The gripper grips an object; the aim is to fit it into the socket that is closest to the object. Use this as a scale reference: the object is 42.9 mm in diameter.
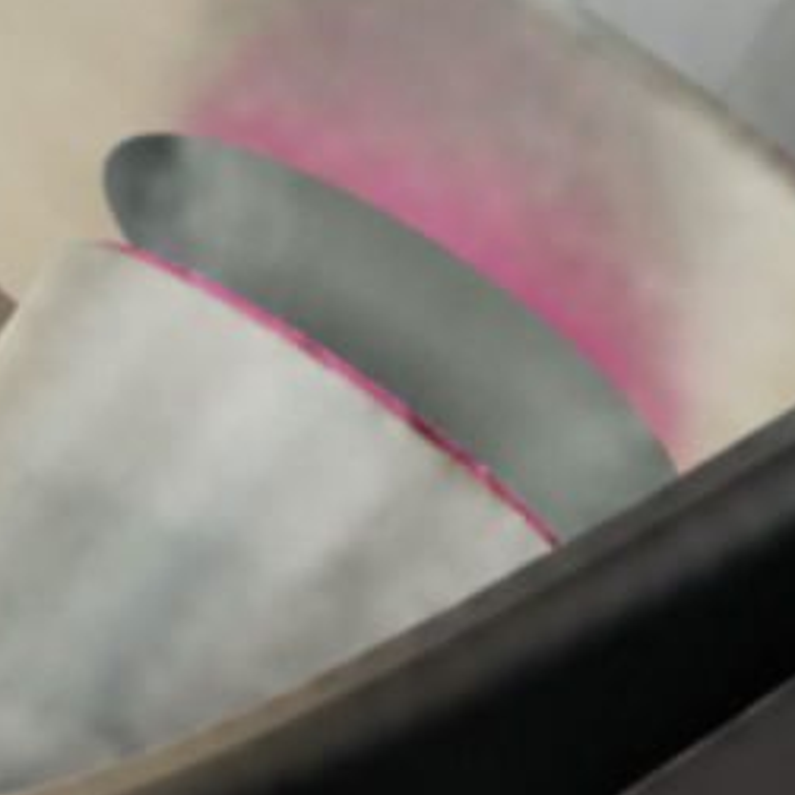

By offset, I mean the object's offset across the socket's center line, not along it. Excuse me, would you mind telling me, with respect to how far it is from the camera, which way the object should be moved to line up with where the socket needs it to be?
Nearer the camera
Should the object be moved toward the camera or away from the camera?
toward the camera
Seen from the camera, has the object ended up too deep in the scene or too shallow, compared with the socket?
Too deep
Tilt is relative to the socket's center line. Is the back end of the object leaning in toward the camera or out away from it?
away
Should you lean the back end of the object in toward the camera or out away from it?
toward
